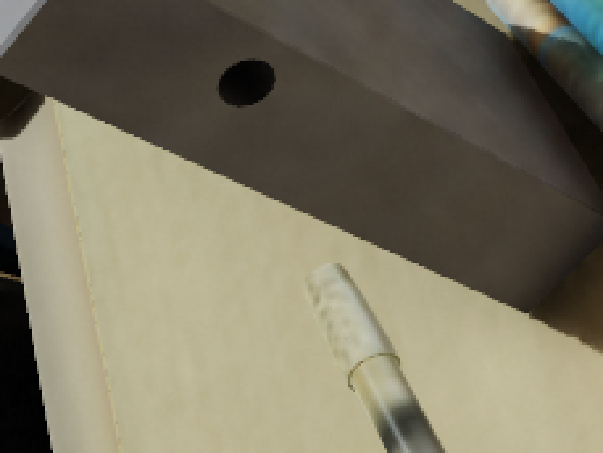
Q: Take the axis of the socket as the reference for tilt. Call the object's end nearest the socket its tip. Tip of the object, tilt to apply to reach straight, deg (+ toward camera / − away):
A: -3°
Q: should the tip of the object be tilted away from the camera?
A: yes
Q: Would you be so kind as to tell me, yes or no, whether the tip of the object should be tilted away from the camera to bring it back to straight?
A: Yes
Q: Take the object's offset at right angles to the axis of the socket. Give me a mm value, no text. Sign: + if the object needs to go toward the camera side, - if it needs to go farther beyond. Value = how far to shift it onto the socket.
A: 6.9
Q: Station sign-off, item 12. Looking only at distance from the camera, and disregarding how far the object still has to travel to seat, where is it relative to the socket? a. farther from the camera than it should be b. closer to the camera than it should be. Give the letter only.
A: a
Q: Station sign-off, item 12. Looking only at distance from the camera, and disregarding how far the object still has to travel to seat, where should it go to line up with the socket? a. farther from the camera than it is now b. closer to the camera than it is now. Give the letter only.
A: b
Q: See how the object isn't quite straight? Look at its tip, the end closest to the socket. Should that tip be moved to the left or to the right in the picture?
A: Right
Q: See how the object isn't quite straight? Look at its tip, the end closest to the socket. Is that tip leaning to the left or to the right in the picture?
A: Left
